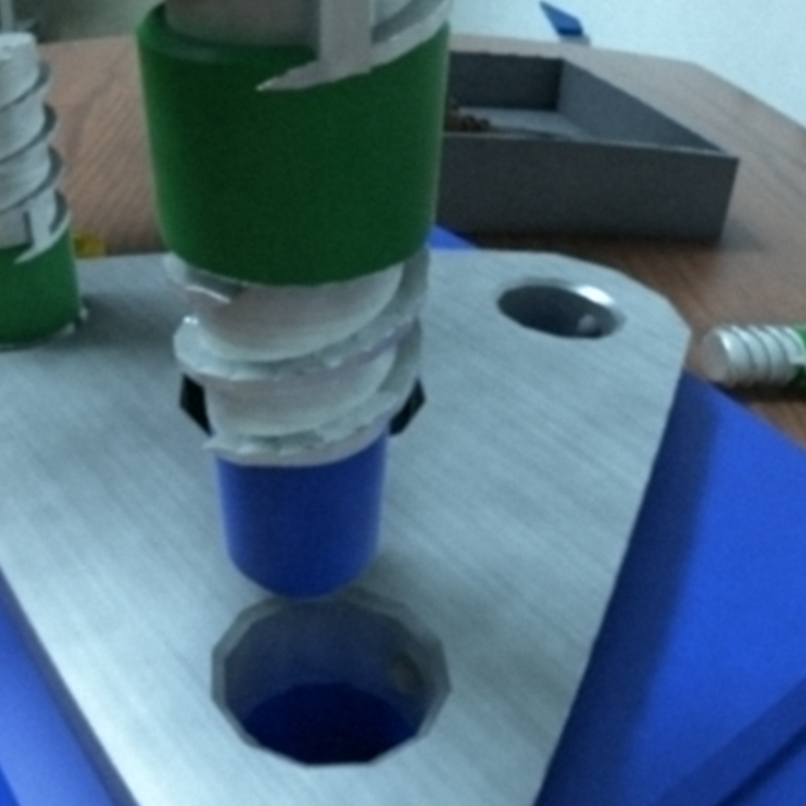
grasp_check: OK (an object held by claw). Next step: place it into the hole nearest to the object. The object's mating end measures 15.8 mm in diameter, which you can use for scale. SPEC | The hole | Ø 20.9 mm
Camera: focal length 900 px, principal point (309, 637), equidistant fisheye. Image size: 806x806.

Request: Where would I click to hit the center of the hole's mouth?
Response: (329, 669)

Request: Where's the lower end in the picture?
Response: (302, 551)

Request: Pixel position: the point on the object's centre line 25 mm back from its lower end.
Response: (298, 360)

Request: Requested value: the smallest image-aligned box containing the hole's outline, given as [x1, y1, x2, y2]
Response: [216, 589, 444, 763]

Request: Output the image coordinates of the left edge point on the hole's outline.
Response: (214, 666)

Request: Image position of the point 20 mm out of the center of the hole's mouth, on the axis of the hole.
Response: (336, 511)

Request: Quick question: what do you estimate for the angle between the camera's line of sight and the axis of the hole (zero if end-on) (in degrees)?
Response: 40

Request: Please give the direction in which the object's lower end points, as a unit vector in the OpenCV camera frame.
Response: [0.01, 0.56, 0.83]

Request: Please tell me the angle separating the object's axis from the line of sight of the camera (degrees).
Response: 39

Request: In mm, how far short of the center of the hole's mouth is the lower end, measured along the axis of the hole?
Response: 4.3 mm

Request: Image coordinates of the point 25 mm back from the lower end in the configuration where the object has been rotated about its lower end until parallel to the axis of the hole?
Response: (303, 337)

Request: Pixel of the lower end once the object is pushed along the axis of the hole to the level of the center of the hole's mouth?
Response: (302, 580)

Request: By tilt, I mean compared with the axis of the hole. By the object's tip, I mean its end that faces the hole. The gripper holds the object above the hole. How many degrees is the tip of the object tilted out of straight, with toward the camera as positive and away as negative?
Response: -8°

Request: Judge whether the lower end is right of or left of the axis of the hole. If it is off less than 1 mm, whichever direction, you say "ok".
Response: Left

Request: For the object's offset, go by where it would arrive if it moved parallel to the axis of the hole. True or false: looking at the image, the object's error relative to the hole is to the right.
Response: False

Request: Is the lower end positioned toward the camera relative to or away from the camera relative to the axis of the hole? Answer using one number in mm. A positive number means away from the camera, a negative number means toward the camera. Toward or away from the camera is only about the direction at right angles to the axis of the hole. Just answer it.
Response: 12.3

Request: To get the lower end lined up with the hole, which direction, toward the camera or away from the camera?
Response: Toward

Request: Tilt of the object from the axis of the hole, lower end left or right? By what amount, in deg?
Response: 1° right
